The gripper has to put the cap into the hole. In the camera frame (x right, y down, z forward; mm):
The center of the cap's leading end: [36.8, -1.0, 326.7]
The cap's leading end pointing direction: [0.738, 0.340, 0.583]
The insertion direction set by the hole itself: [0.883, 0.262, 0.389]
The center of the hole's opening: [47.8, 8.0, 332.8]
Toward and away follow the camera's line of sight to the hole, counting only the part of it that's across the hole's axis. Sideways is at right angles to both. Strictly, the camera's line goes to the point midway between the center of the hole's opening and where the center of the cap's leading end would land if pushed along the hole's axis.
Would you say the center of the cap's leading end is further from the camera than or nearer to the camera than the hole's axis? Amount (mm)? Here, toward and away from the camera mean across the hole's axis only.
0.4 mm nearer

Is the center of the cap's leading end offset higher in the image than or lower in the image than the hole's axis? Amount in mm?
5.5 mm higher

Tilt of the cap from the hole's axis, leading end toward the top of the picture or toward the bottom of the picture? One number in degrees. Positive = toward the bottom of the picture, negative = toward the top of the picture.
7

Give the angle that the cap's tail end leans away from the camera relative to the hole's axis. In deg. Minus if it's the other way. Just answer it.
-13
